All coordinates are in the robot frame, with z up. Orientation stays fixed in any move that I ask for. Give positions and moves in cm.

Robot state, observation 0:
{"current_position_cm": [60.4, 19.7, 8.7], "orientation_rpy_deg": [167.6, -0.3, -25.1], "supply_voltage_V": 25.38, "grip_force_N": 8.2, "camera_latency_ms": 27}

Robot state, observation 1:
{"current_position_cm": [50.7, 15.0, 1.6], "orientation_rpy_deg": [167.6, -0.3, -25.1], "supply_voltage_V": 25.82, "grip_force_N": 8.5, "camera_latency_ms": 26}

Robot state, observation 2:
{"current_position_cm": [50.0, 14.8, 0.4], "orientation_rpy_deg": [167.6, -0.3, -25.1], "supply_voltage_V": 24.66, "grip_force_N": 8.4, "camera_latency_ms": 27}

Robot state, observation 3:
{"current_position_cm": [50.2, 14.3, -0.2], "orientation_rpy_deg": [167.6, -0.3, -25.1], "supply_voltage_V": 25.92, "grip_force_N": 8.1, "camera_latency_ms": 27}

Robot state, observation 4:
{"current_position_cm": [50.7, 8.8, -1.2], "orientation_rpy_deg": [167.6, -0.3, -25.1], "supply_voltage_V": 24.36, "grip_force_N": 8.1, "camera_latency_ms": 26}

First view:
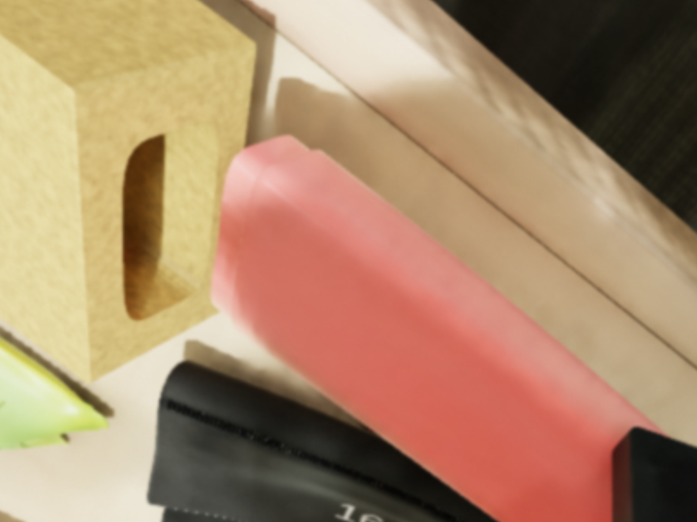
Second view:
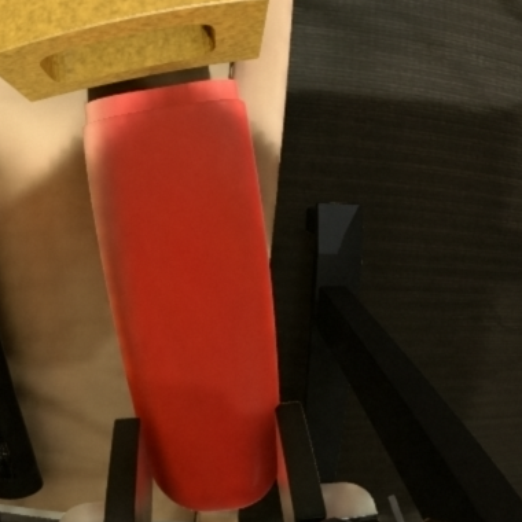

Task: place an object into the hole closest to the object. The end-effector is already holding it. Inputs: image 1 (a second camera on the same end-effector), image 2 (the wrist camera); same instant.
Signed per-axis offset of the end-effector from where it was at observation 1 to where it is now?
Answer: [0.0, -6.2, -2.8]
